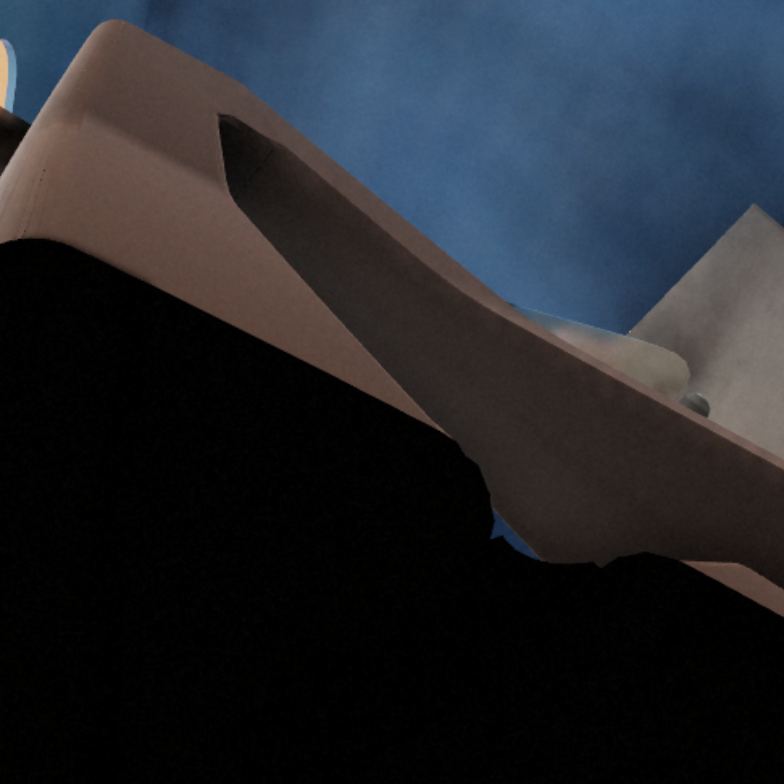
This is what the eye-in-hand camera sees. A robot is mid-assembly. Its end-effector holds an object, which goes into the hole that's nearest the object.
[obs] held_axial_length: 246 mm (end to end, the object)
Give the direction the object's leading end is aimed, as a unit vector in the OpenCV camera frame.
[0.53, 0.24, 0.82]

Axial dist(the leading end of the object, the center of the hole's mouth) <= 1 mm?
Yes

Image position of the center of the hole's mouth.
[670, 431]

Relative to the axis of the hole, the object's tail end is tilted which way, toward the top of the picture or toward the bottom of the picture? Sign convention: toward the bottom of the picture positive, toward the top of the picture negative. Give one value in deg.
9

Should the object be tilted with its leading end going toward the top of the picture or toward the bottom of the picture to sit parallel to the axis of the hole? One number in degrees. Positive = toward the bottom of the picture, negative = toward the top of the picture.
9

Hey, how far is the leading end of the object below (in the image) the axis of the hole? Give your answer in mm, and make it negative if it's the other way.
-6.5

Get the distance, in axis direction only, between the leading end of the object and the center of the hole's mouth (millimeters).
0.8 mm

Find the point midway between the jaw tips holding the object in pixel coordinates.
[103, 153]

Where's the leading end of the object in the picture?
[670, 393]

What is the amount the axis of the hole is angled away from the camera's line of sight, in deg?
26°

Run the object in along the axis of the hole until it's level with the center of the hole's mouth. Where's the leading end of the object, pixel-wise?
[671, 395]

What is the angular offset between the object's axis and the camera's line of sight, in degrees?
23°

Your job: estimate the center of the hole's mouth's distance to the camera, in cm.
15.8 cm
